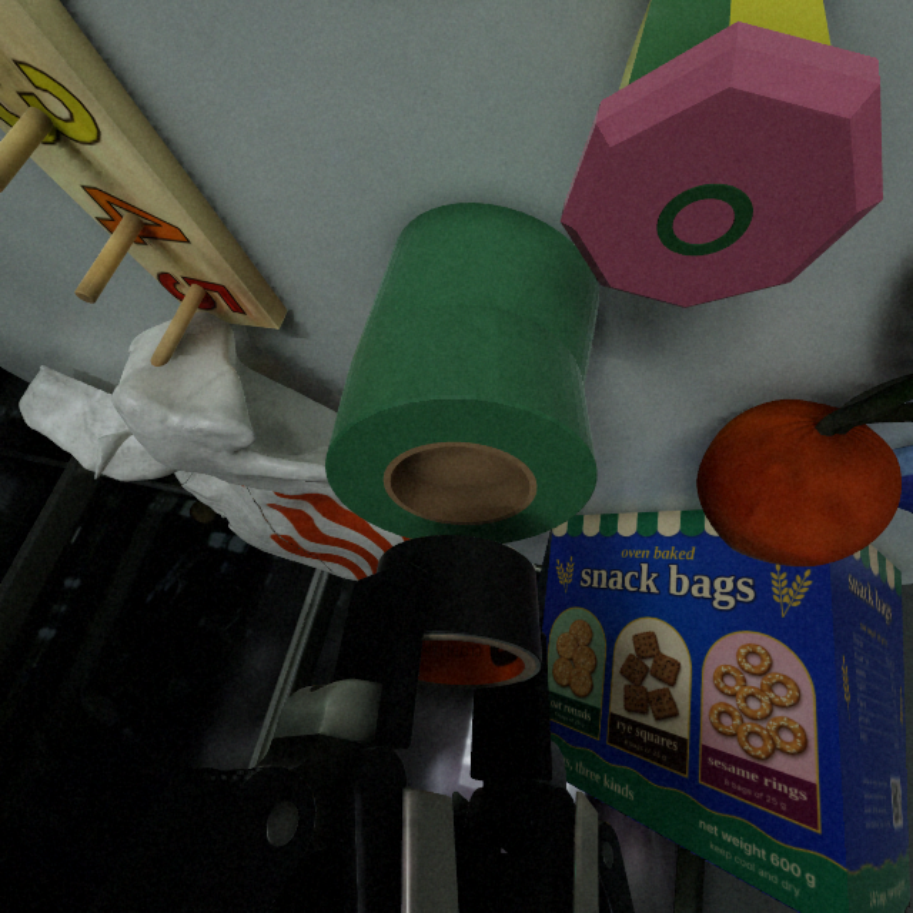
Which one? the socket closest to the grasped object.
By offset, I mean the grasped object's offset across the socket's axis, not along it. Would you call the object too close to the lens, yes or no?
Yes
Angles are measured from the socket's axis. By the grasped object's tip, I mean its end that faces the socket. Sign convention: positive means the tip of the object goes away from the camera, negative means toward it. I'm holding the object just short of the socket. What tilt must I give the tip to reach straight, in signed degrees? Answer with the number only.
-4
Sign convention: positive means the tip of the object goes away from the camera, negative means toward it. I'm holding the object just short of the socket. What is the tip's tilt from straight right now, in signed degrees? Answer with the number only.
4
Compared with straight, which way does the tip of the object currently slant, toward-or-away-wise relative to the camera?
Away from the camera
